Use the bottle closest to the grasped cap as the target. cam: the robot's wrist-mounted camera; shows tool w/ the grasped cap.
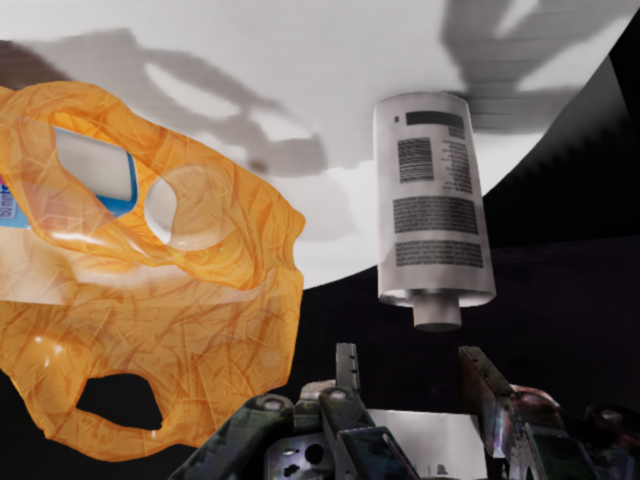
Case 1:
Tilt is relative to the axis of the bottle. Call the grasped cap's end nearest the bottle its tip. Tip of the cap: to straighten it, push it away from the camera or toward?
Toward

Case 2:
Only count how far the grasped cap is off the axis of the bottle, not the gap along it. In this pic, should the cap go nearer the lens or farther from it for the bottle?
Farther

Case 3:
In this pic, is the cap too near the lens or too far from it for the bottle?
Too near

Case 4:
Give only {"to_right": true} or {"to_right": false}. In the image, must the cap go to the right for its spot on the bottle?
{"to_right": true}

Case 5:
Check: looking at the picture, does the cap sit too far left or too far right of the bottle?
Too far left

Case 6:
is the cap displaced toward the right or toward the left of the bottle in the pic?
toward the left
